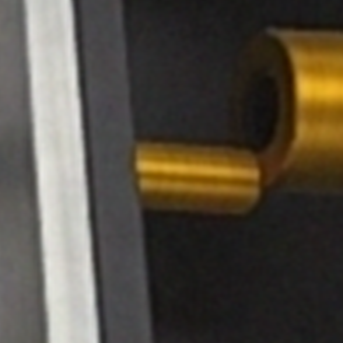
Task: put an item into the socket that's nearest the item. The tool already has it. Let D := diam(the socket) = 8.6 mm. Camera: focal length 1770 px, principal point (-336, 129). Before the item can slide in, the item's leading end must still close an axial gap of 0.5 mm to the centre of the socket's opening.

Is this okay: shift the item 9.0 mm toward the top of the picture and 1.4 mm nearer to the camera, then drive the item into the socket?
No. Swing the item's back end 4.4 degrees further from the camera, pivoting on its leading end. Then make that move, and push it straight in.
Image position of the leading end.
(248, 182)
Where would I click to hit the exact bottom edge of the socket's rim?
(259, 148)
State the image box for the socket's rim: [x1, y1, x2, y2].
[245, 72, 277, 147]
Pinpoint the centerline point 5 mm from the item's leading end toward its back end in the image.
(211, 179)
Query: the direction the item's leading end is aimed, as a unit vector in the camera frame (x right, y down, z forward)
[0.98, 0.07, 0.17]
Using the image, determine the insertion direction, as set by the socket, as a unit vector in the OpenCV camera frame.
[0.99, 0.04, 0.09]
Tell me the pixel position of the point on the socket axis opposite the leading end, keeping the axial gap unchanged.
(256, 110)
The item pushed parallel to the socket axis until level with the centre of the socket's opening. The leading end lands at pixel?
(252, 182)
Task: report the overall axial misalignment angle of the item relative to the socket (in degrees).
4.6 degrees
